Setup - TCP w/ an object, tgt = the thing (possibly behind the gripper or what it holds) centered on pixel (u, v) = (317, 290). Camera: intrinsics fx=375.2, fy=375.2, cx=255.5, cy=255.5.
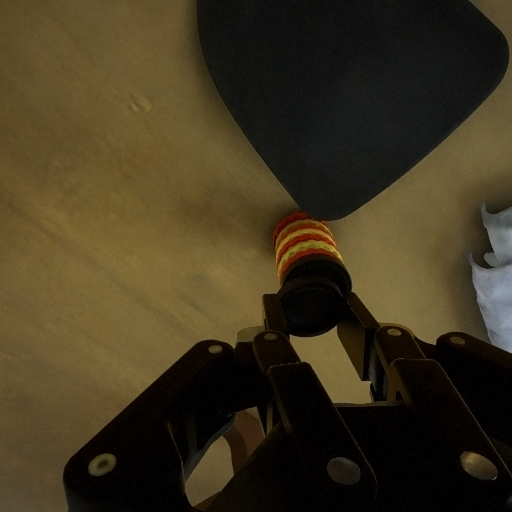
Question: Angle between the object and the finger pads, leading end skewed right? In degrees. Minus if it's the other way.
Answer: 0

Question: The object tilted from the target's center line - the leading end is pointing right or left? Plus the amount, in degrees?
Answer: 0 deg

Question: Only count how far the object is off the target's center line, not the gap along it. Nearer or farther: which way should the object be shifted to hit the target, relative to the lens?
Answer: Nearer

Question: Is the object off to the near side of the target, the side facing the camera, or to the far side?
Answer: far
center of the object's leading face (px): (307, 302)
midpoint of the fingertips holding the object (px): (307, 312)
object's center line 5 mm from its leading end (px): (309, 309)
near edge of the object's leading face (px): (299, 276)
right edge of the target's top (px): (352, 281)
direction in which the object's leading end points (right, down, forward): [-0.06, -0.53, 0.85]
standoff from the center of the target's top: 2.2 mm
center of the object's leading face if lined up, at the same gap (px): (318, 293)
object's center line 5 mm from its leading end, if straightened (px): (309, 309)
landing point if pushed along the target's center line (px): (306, 299)
